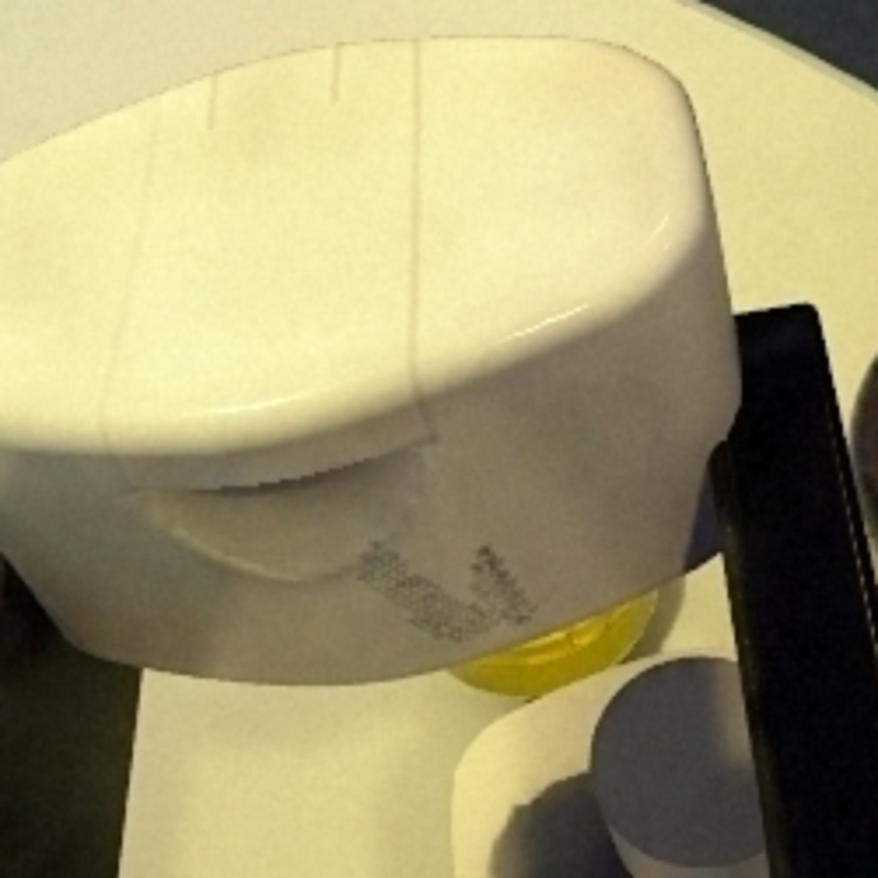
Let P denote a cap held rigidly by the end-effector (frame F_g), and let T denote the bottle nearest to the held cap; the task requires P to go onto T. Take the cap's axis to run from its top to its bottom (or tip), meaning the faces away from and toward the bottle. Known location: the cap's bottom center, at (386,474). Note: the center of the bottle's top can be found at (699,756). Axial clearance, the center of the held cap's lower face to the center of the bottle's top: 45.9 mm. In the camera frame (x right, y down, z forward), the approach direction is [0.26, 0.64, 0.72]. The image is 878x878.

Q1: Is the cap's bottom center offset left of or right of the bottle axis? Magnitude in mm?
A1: 14 mm left

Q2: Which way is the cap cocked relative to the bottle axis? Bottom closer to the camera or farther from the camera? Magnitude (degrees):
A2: 4.5 degrees closer

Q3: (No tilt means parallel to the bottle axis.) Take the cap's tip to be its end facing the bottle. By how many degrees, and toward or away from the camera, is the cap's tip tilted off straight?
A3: 4.5 degrees, toward the camera.

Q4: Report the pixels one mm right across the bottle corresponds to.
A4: 12.4

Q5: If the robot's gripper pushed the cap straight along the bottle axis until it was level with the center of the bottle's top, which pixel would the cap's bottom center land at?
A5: (530,781)

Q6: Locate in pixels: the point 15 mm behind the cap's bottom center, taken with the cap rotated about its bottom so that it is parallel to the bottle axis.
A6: (319,329)
